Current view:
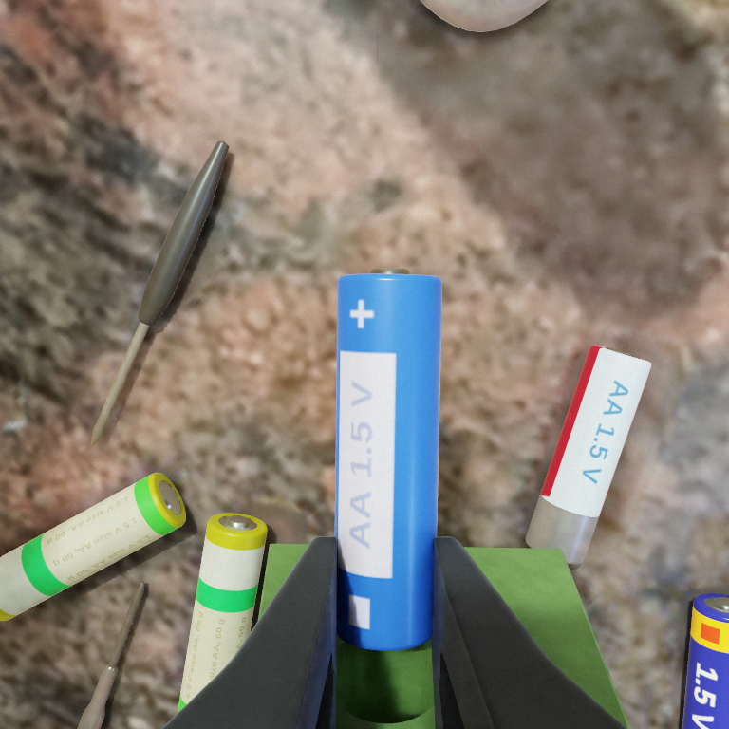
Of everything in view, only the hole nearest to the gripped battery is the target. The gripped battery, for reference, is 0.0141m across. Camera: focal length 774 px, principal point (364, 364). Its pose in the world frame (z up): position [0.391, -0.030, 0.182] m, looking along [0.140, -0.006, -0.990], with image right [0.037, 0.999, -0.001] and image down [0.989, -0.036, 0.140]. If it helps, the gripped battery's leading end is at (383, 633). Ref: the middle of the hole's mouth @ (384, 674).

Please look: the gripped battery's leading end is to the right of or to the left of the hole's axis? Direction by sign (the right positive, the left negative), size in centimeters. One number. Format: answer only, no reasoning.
-0.04

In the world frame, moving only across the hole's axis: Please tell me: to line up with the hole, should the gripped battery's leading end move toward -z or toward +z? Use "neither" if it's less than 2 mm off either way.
neither

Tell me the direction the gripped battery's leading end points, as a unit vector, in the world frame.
[1.00, -0.05, 0.07]

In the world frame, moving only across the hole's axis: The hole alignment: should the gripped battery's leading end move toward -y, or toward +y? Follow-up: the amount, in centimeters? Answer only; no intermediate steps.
0.04 cm +y

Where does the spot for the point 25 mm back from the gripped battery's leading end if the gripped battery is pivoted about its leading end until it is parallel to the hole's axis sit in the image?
(392, 481)

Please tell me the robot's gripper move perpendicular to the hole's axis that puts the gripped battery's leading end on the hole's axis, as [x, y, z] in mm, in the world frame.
[0.0, 0.4, -0.1]

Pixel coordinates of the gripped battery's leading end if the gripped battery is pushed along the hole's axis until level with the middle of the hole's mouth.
(381, 674)

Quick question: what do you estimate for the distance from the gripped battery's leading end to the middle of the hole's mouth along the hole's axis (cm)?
0.78

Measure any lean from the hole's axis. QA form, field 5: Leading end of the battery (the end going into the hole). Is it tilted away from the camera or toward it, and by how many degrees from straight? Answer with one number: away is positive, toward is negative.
-20.4°

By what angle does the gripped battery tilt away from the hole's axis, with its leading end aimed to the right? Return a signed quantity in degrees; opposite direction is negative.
+2.3

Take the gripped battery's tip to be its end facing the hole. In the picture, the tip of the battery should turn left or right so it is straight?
left

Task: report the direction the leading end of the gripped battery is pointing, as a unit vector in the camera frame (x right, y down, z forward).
[-0.01, 1.00, 0.07]
